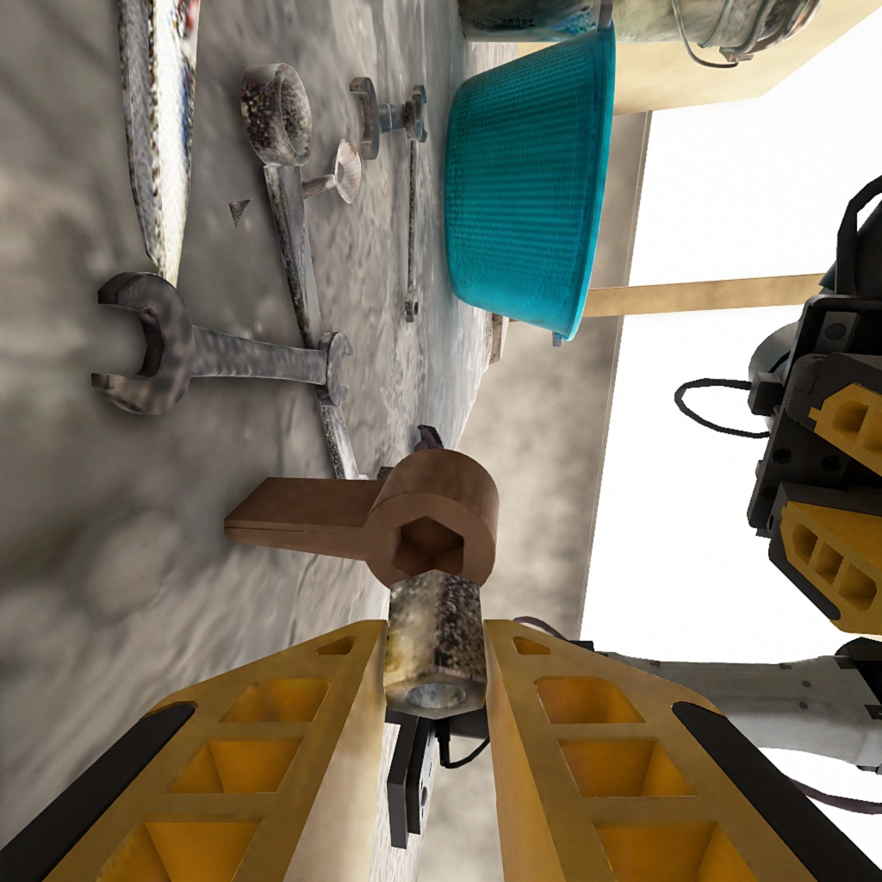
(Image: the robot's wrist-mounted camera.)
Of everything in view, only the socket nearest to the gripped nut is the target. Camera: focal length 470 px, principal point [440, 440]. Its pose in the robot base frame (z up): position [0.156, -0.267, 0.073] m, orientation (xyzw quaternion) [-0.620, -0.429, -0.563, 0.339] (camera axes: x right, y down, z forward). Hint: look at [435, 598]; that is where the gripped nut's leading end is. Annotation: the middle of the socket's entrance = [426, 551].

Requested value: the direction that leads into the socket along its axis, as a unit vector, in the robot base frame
[0.00, 1.00, 0.00]

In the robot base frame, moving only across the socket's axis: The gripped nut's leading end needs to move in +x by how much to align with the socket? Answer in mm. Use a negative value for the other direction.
4.2

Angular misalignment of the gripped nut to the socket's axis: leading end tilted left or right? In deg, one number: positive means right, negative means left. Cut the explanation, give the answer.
-12.3

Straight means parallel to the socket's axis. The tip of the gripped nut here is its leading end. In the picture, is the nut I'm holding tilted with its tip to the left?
Yes

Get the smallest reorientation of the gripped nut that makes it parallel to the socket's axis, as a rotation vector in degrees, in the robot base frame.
[9, 0, -15]

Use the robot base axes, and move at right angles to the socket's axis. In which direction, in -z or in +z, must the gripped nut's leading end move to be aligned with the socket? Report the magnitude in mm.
-z, 5.5 mm

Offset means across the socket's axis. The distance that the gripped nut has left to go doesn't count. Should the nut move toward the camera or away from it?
away

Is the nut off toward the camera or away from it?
toward

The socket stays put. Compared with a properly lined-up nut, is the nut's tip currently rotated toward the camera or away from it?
The tip is rotated 13.4° toward the camera.

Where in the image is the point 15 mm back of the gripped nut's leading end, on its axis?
[435, 674]

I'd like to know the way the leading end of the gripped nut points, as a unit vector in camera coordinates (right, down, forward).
[-0.01, -0.63, 0.77]

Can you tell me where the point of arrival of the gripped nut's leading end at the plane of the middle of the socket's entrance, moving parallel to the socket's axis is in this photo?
[448, 539]

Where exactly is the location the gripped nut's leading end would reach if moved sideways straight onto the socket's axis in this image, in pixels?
[408, 611]
